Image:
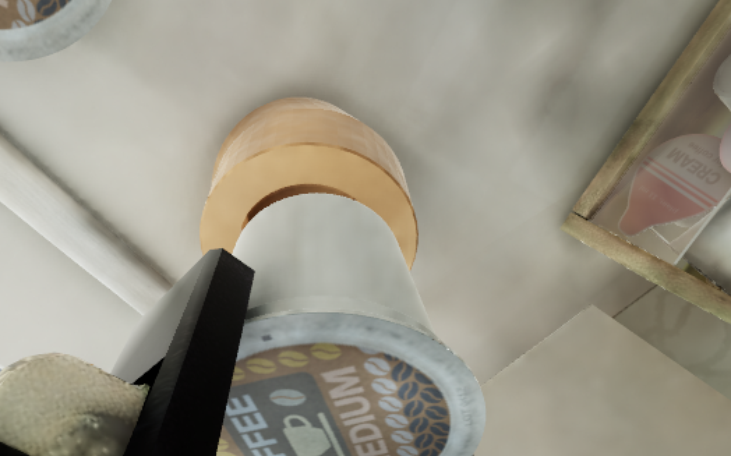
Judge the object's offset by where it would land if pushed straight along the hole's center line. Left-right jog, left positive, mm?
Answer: 2.0 mm
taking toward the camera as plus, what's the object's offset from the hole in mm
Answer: +17.9 mm
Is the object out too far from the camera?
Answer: No
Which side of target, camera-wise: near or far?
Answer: Near.
